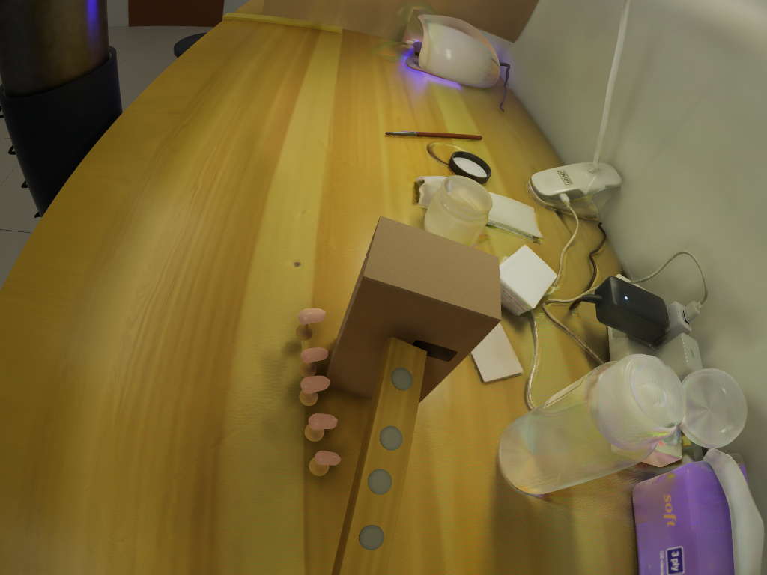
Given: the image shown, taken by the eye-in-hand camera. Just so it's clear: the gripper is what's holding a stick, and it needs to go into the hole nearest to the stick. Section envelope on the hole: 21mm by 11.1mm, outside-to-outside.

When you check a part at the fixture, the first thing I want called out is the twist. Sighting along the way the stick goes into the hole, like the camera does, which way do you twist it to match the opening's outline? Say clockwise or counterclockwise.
counterclockwise
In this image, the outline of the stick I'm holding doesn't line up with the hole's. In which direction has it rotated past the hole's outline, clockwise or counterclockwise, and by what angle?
Clockwise, 12°.
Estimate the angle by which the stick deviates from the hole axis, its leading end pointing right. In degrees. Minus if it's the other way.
1
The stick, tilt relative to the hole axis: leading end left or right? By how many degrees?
right, 1°
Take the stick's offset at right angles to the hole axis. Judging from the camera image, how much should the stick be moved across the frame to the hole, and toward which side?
12.4 mm toward the right
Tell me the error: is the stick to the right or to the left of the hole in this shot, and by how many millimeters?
To the left, 12.4 millimeters
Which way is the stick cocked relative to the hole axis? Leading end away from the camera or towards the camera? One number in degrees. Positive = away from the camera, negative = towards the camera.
-4
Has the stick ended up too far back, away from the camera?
No
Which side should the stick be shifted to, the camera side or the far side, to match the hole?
The far side, 9.4 mm.
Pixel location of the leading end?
(405, 346)
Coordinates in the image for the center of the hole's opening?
(433, 351)
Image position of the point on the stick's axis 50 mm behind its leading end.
(383, 459)
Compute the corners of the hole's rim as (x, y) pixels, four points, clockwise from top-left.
(416, 339), (459, 351), (449, 362), (408, 350)
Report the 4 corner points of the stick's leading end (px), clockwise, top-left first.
(383, 342), (392, 335), (428, 350), (418, 356)
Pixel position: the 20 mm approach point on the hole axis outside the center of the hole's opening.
(428, 390)
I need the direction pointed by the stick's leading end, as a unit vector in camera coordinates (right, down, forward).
[0.19, -0.79, 0.58]
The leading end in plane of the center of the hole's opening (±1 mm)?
no
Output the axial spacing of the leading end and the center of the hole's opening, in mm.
5.2 mm
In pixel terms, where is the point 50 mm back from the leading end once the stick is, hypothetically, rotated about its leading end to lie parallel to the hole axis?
(386, 457)
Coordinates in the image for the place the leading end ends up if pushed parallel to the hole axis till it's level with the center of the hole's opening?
(407, 336)
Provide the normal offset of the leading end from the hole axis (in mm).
15.6 mm
